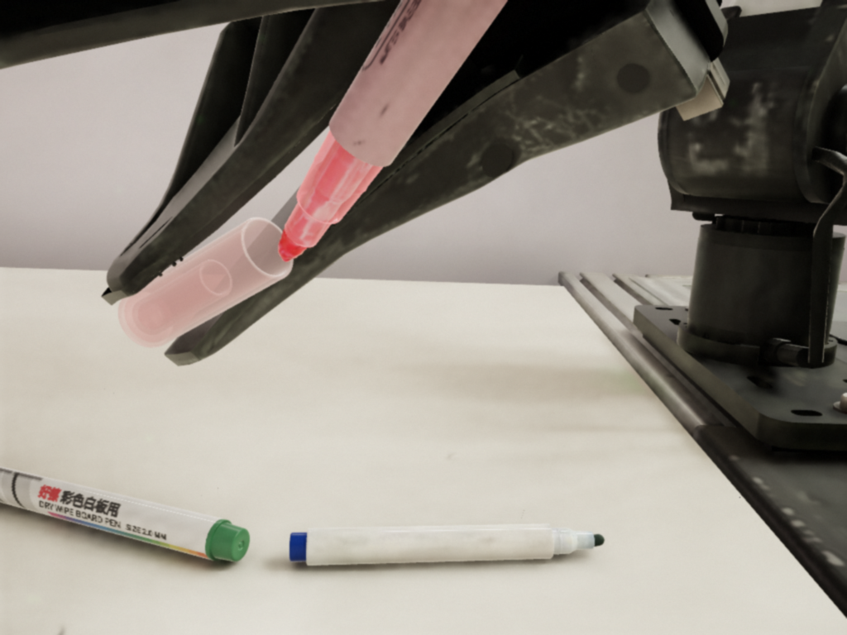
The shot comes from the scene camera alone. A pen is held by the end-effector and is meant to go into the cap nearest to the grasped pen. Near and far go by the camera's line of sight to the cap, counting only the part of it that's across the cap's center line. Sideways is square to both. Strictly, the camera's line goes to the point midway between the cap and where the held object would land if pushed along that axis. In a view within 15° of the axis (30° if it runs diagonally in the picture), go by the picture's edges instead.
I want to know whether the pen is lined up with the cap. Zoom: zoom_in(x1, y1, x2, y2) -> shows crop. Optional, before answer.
zoom_in(140, 80, 410, 350)
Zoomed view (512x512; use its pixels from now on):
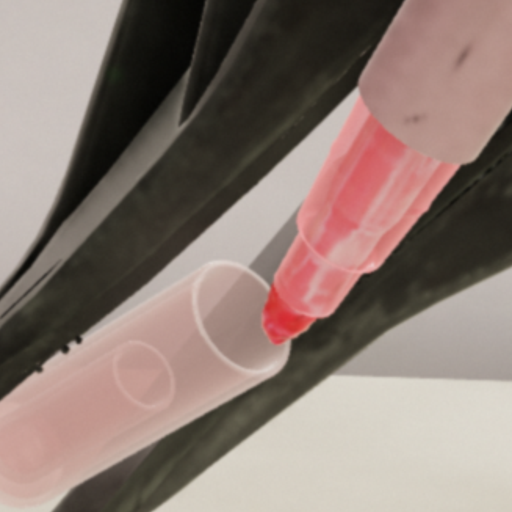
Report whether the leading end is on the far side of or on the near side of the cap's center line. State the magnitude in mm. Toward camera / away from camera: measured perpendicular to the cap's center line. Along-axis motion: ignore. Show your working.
Leading end at (270, 339), cap at (242, 318)
Gap along the axis ≈ 8.5 mm
Pushed straight in, it lands at (210, 372)
Its miss has a component of 54.9 px to the near side
Scale that way ≈ 7.14 px/mm
Offset = 54.9 / 7.14 = 7.7 mm
Final answer: 7.7 mm to the near side
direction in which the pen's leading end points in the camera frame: [-0.55, 0.64, 0.54]
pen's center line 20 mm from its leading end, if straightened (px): (430, 249)
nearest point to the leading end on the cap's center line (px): (300, 284)
